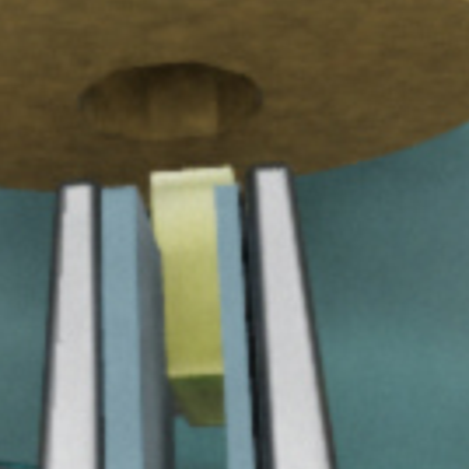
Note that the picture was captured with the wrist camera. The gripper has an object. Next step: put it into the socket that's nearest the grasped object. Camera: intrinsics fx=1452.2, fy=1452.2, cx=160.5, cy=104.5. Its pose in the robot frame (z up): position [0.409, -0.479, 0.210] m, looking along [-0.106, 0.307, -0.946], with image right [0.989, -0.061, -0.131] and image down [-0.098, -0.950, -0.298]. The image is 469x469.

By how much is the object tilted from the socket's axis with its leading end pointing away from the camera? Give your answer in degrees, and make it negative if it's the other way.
5
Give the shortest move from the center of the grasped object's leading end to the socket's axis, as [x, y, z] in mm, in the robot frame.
[-2.8, 0.0, -0.1]
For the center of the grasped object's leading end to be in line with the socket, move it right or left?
left
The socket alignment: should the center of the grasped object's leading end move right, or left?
left
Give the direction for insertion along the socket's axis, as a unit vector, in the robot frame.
[0.00, 1.00, 0.00]
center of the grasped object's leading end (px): (204, 209)
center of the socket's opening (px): (171, 104)
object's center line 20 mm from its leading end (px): (214, 398)
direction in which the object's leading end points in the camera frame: [-0.04, -0.92, 0.39]
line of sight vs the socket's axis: 72°
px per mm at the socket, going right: 9.2
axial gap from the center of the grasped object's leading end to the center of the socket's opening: 12.1 mm
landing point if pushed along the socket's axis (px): (196, 101)
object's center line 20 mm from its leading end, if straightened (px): (218, 401)
